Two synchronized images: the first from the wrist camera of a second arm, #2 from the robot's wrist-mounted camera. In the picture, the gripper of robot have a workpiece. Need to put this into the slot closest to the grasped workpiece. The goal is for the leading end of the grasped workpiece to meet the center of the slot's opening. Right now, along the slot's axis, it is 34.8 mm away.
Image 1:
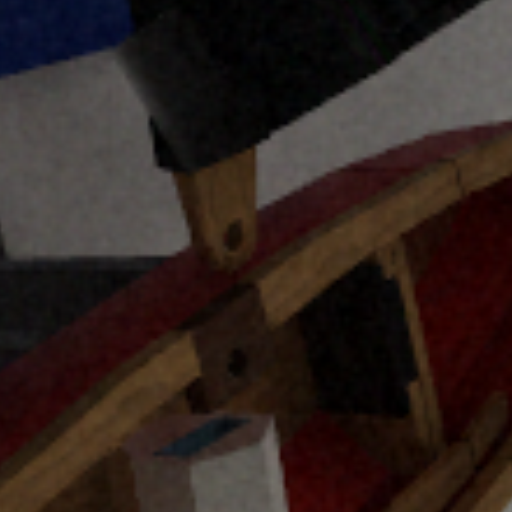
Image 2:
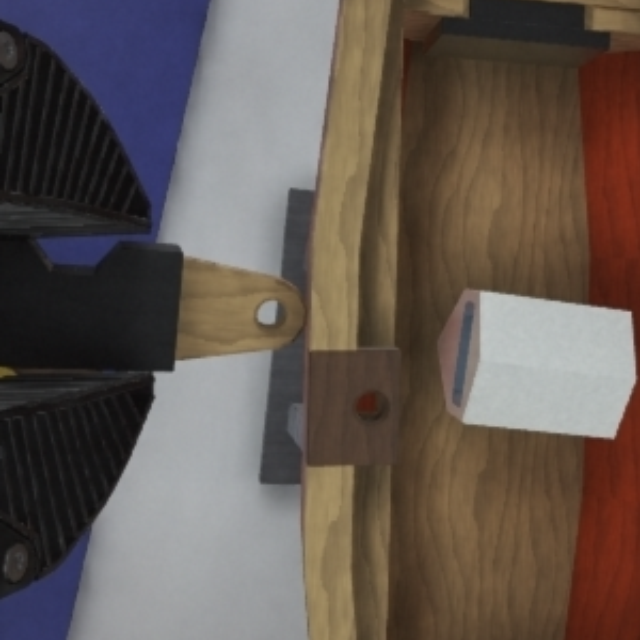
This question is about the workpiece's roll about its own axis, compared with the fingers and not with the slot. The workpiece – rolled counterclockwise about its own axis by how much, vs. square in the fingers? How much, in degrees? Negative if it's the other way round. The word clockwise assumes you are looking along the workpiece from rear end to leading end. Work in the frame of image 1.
-12
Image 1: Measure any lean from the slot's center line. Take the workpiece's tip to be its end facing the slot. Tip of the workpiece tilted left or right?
Left
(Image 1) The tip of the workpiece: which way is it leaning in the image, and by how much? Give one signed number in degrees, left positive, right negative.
3°
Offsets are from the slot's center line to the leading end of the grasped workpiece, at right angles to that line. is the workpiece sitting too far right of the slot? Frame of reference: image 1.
yes
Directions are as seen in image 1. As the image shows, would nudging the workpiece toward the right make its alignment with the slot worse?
Yes
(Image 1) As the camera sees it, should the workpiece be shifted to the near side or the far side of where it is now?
the far side
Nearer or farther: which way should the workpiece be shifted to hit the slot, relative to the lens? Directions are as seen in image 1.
Farther
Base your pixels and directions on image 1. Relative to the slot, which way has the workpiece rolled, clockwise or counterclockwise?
Clockwise
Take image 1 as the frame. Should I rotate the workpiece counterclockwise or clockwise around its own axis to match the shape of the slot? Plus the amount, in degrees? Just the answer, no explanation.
9° counterclockwise
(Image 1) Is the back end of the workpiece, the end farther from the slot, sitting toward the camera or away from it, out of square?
Toward the camera
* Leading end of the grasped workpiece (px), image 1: (229, 267)
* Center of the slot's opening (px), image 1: (202, 436)
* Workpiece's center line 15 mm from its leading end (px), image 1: (219, 195)
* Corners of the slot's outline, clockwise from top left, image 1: (159, 451), (215, 419), (244, 422), (189, 455)
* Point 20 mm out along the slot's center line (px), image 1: (186, 344)
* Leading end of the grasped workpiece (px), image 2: (305, 314)
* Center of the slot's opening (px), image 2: (463, 353)
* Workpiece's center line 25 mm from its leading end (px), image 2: (169, 307)
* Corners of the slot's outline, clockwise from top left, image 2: (465, 310), (473, 312), (461, 397), (453, 393)
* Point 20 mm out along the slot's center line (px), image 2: (370, 342)
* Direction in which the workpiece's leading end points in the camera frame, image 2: [0.91, 0.06, 0.40]
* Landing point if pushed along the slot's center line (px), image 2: (477, 336)
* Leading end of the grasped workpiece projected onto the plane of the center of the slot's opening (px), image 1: (257, 432)
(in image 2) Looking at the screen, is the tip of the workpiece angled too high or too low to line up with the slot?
Too high
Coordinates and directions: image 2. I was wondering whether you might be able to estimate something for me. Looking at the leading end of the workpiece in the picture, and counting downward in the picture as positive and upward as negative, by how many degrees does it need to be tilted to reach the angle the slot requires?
+4°
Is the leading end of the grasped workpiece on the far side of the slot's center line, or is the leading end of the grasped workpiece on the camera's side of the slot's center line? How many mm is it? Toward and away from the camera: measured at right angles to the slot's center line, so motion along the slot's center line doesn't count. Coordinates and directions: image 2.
11.4 mm to the camera's side
